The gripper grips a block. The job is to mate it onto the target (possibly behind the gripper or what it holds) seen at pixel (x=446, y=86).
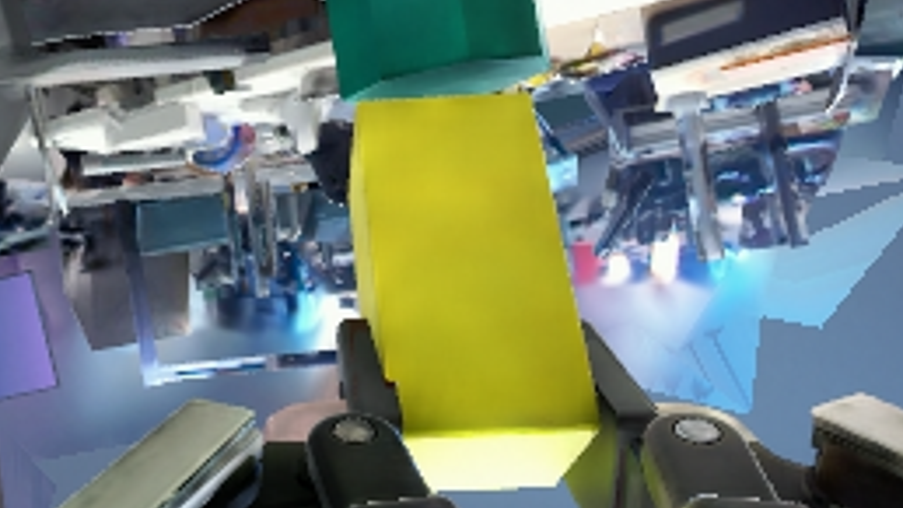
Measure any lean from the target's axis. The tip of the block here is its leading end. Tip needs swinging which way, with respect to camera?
Toward the camera.
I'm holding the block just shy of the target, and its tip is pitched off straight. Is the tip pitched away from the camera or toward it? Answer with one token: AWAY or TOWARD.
AWAY
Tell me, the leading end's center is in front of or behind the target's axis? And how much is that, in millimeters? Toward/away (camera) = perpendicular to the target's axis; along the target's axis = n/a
Can't tell exactly from this view: somewhere between 11.0 mm in front and 5.0 mm behind. A closer look or another angle would help.
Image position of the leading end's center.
(432, 145)
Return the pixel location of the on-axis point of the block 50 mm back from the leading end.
(471, 404)
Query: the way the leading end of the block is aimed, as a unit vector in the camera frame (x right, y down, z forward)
[-0.03, -0.88, 0.48]
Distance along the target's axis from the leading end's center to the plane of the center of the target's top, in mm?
11.2 mm
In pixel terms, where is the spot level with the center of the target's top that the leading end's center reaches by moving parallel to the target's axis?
(423, 85)
